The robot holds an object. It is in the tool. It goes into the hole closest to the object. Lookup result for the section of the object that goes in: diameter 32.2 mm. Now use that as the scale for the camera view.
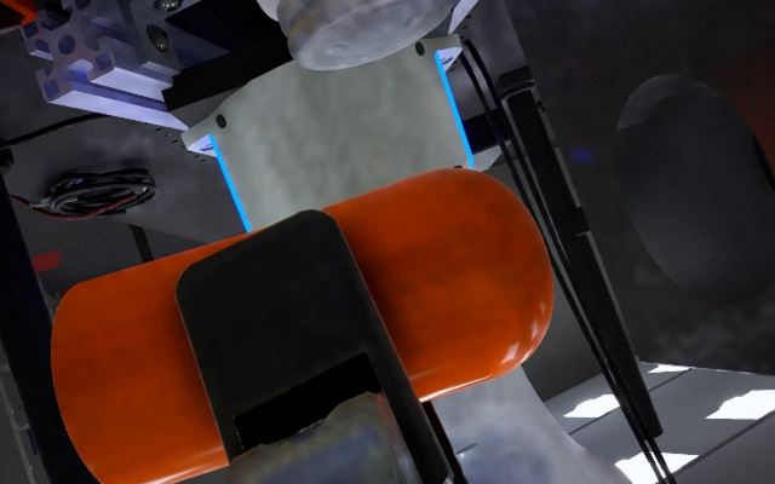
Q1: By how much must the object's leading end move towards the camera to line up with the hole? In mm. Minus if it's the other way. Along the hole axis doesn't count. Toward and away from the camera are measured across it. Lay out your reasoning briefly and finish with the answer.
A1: Leading end at (543, 244), hole at (687, 193)
Gap along the axis ≈ 22.6 mm
Pushed straight in, it lands at (675, 195)
Its miss has a component of 11.7 px away from the camera
Scale that way ≈ 3.91 px/mm
Offset = 11.7 / 3.91 = 3.0 mm
Answer: 3.0
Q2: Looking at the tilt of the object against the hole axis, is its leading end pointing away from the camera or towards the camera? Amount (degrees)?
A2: towards, 15°
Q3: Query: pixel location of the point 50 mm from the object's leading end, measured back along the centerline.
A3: (224, 353)
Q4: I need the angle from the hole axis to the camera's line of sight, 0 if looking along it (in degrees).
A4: 57°
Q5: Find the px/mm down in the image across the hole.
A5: 6.8
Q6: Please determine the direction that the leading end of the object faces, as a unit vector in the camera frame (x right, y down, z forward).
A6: [0.94, -0.33, -0.07]
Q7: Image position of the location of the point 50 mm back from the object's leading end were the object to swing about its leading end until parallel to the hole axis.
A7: (208, 368)
